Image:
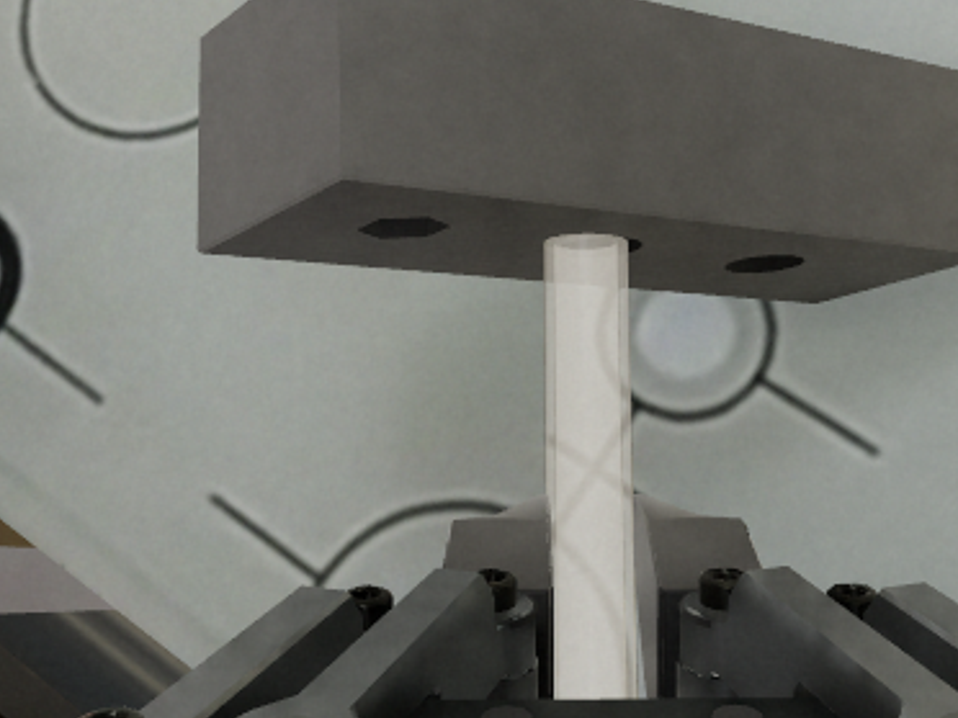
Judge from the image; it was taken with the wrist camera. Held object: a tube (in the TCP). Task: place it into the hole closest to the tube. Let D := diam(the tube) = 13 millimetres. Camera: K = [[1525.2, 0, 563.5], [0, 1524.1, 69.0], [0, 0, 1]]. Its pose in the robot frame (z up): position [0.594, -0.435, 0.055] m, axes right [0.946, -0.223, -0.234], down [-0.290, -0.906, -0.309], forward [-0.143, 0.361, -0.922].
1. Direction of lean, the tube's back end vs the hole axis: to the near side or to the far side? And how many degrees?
Far side, 1°
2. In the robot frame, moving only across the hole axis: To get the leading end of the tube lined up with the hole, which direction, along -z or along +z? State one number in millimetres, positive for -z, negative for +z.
+6.8
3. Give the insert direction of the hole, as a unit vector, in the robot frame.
[0.16, 0.99, 0.00]
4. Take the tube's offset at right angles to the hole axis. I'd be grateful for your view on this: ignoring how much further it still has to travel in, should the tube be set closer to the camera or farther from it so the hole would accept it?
farther
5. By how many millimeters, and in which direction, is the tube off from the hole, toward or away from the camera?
6.6 mm toward the camera
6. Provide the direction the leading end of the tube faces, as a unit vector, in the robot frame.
[0.22, 0.98, 0.00]
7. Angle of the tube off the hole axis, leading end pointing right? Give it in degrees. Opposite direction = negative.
+3
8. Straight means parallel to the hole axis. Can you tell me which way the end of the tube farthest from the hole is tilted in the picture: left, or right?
Left
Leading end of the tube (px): (585,242)
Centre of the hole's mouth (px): (599,247)
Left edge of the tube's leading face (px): (543,243)
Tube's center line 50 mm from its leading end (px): (590,583)
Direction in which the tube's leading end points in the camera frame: [-0.01, -0.95, 0.32]
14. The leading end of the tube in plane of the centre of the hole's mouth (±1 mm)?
Yes
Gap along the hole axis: 0.5 mm
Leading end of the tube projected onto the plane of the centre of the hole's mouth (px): (585,239)
